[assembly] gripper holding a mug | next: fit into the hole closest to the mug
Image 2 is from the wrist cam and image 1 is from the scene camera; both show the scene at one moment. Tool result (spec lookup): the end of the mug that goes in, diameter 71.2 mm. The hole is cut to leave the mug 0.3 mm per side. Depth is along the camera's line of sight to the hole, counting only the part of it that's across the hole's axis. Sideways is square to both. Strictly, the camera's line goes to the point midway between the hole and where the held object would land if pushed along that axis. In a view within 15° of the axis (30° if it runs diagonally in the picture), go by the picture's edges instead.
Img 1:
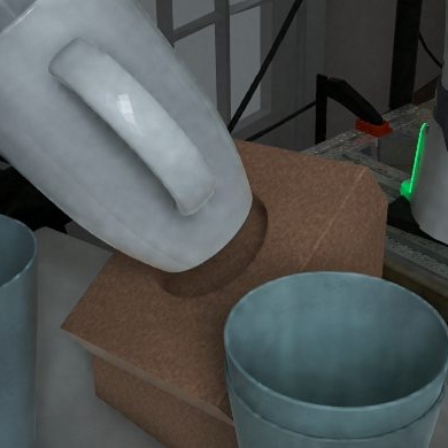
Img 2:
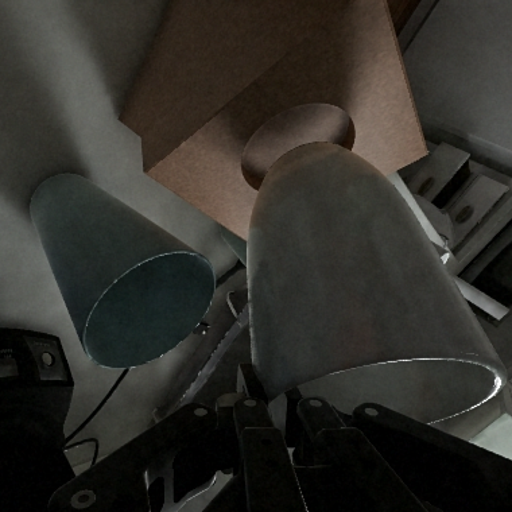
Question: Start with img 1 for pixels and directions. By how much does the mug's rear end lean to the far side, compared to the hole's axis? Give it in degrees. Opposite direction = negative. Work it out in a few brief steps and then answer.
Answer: Leading end at x=204, y=227
50 mm back along its center line: x=143, y=160
If it were straight, that would be at x=152, y=167
The difference has a component of 13.8 px to the far side
At about 1.21 px/mm, that's 13.8 / 1.21 = 11.4 mm
Its rear end leans asin(11.4 / 50) = 13° that way, so its leading end points to the near side
Answer: 13
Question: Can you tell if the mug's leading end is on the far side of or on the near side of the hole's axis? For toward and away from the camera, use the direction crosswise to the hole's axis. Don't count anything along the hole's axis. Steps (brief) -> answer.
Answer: Img 1: leading end at x=204, y=227, hole at x=208, y=240
Img 2: leading end at x=307, y=187, hole at x=296, y=156
Let g be the gap along the axis, d the offset away from img 1's camera, and s the offset to the right in img 1
s ≈ 2.9 mm
In img 1 it looks 6.0 mm out along the axis: 0.75 g + 0.66 d = 6.0
In img 2 it looks 20.3 mm out along the axis: 0.74 g - 0.66 d + 0.07 s = 20.3
Solving: g = 17.5 mm, d = -10.8 mm
Answer: Near side
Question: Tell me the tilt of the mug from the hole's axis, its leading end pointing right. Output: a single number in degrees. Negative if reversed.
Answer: 1
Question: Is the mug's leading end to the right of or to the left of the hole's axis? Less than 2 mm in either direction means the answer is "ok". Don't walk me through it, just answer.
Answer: Right
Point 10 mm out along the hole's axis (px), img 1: x=198, y=229
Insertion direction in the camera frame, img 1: [0.46, 0.57, 0.68]
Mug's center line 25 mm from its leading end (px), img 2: x=315, y=213
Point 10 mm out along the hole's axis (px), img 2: x=299, y=168
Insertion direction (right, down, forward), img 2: [-0.13, -0.93, 0.34]
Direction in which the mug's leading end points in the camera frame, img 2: [-0.04, -0.84, 0.53]
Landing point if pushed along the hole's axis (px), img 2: x=302, y=166
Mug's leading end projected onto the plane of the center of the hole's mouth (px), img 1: x=221, y=246
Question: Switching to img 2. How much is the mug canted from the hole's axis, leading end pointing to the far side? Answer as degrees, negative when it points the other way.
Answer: 13
